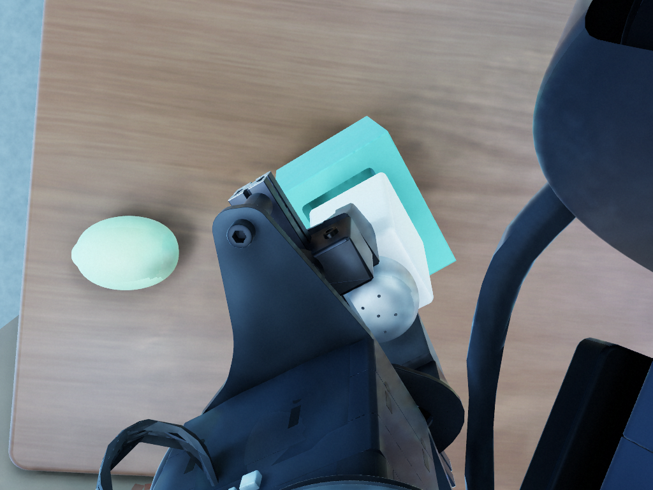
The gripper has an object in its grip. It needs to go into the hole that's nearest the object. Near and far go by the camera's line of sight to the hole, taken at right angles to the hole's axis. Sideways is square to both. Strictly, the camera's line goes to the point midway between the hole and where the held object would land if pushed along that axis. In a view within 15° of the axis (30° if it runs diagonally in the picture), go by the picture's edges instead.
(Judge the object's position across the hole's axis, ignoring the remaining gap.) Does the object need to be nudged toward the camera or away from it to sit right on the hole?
Away from it
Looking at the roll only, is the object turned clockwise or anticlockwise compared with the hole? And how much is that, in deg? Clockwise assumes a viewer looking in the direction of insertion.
0°
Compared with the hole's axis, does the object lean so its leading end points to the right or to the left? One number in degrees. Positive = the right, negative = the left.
6
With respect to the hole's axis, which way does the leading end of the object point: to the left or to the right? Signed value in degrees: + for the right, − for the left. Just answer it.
6
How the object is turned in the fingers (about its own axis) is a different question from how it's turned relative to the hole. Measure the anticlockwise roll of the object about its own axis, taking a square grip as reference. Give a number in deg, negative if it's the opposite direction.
0
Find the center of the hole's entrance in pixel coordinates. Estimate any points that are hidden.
(356, 221)
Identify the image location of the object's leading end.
(366, 228)
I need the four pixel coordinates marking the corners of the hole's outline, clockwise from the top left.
(300, 207), (371, 165), (410, 235), (342, 274)
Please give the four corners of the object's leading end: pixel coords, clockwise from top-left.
(307, 211), (383, 169), (424, 244), (351, 281)
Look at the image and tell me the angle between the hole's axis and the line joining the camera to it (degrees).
19°
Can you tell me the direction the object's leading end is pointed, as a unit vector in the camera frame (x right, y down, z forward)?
[0.03, -0.36, 0.93]
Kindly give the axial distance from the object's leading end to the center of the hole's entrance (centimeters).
1.78 cm
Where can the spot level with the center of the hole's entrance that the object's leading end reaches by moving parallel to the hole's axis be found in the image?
(360, 215)
